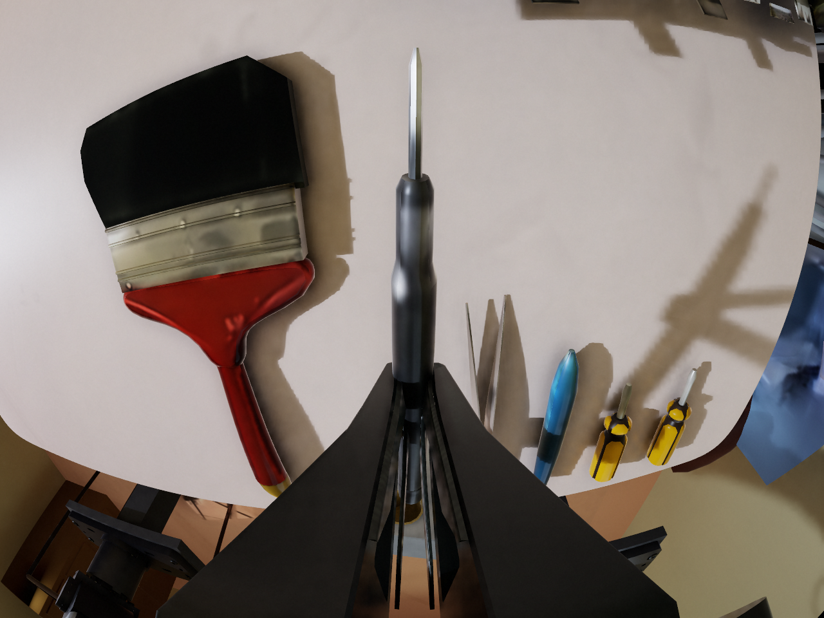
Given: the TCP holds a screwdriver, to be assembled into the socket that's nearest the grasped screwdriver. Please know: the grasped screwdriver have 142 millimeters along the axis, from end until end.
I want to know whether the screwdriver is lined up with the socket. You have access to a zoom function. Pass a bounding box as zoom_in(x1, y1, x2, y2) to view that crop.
zoom_in(300, 410, 460, 570)
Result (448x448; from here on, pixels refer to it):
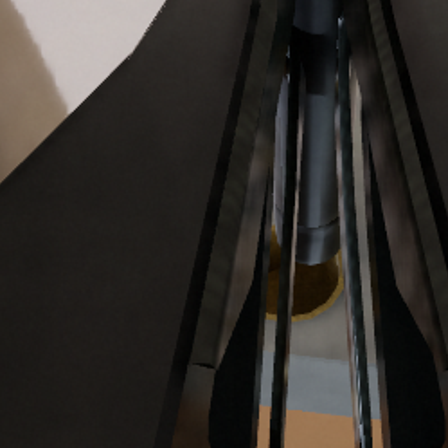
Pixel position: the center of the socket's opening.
(289, 271)
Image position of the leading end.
(310, 232)
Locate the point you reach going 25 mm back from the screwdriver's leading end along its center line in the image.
(311, 151)
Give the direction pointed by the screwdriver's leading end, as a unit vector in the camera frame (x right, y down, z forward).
[-0.01, 0.79, 0.61]
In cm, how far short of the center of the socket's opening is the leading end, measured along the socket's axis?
0.64 cm
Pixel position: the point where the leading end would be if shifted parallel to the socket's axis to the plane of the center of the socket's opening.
(313, 256)
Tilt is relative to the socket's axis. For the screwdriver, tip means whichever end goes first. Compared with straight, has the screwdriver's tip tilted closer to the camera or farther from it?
Farther from the camera.
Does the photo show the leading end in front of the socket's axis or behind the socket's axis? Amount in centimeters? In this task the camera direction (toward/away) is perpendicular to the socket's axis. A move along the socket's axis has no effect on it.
0.21 cm behind
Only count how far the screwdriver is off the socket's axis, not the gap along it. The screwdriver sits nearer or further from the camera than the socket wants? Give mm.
Further, 2.1 mm.
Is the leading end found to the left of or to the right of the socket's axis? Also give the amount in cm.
0.37 cm right
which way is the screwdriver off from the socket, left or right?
right
